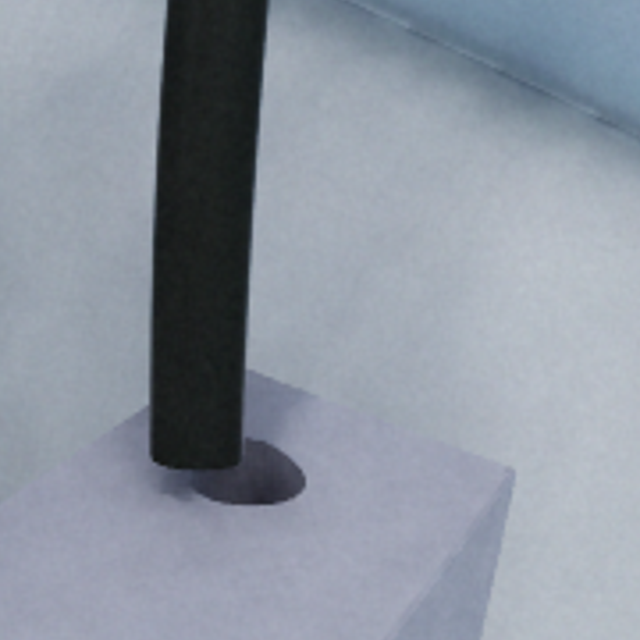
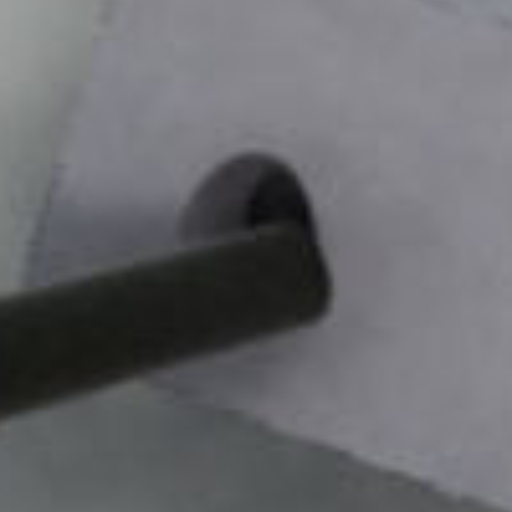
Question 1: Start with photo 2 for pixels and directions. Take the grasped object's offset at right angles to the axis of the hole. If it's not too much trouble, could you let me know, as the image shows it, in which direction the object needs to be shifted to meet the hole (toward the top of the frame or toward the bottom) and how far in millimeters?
Toward the top of the frame, 4.1 mm

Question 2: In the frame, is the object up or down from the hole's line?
It's down from the line in the frame.

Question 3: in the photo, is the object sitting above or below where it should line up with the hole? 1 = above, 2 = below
2

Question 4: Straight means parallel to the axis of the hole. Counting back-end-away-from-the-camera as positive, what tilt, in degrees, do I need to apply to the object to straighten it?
-10 degrees

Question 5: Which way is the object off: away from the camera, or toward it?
toward
